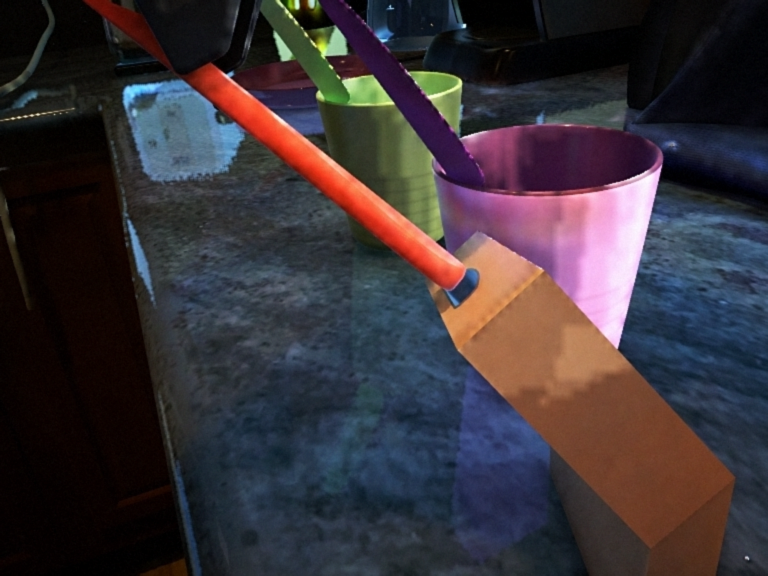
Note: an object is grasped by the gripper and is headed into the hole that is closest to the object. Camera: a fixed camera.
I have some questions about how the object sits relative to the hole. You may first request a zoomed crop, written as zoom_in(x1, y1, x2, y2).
zoom_in(220, 0, 580, 360)
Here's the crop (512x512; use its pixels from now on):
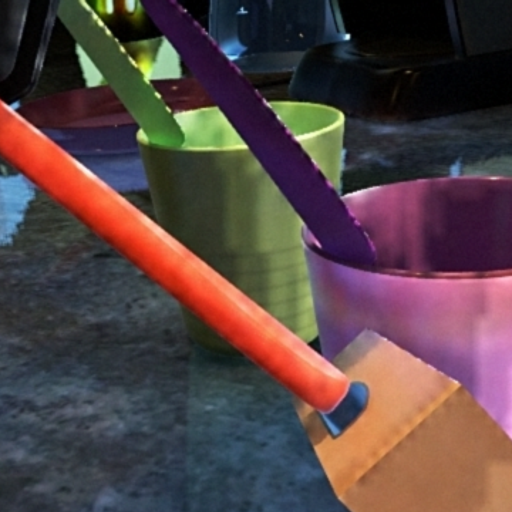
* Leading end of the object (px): (340, 398)
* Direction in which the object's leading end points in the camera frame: [0.78, 0.61, 0.12]
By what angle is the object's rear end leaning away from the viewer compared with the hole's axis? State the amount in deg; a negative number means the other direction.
0
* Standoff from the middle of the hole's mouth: 1.3 mm
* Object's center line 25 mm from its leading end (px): (220, 303)
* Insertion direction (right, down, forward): [0.69, 0.71, 0.14]
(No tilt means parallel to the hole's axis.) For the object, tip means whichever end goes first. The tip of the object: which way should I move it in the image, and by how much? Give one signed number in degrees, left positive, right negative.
8°
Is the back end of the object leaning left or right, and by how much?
Left, 8°
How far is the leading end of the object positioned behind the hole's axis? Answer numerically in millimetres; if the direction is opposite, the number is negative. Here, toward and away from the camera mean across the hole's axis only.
-0.2
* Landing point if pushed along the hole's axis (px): (345, 404)
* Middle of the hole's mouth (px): (344, 404)
